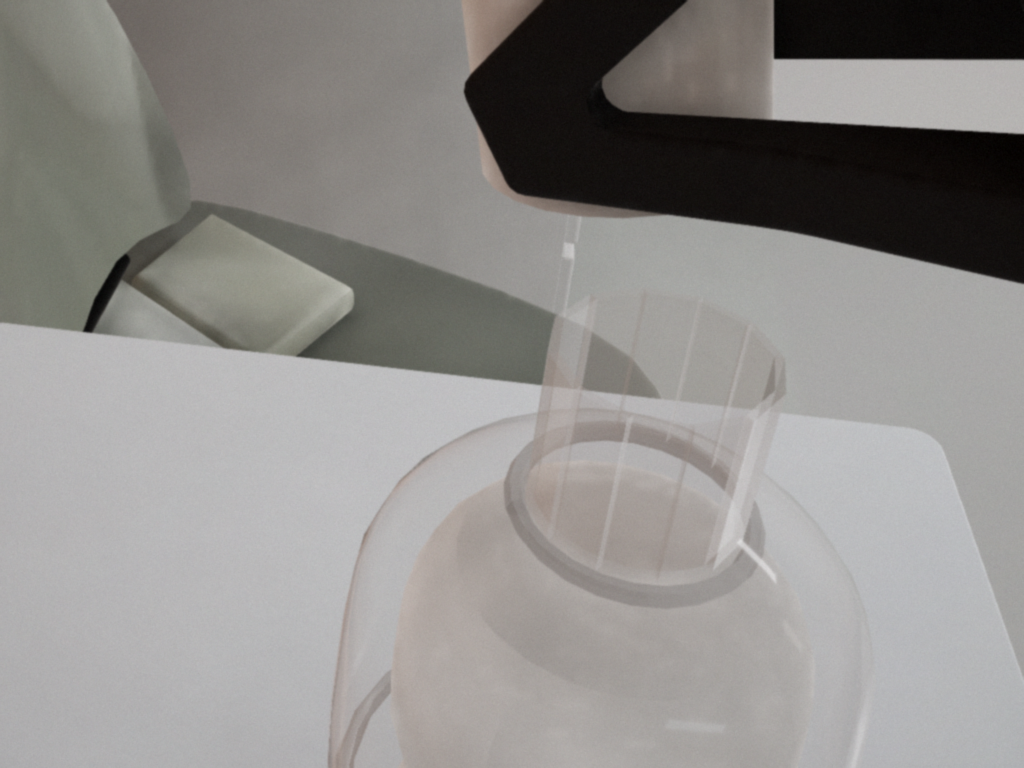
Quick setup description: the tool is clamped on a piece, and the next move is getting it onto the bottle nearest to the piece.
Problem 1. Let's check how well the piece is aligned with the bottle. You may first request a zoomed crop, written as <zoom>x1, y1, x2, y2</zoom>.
<zoom>330, 0, 960, 630</zoom>
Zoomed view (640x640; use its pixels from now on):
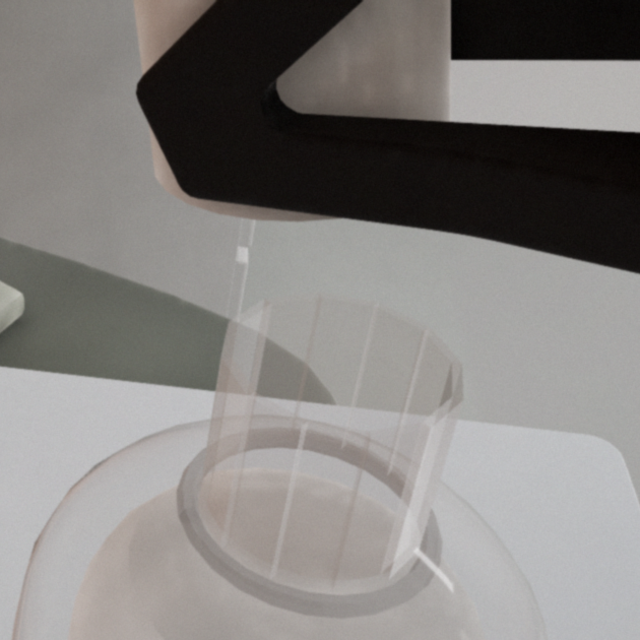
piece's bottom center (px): (300, 158)
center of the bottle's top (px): (343, 359)
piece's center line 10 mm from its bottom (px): (296, 81)
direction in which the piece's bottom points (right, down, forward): [0.09, 0.84, 0.53]
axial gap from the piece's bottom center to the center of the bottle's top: 24.0 mm
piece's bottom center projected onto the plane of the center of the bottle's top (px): (271, 316)
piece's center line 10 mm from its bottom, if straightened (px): (313, 84)
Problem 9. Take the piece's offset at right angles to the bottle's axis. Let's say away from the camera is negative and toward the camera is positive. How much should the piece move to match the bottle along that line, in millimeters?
+6.8 mm
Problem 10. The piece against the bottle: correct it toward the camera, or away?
toward the camera
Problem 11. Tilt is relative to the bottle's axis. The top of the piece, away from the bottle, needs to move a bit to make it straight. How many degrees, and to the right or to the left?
12° to the right
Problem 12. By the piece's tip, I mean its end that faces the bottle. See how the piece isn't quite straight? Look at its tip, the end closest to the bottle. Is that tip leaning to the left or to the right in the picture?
Right
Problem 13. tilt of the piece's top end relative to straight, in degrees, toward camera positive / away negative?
-2°
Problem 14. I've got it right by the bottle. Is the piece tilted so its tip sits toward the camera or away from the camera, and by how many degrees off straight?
Tip toward the camera, 2°
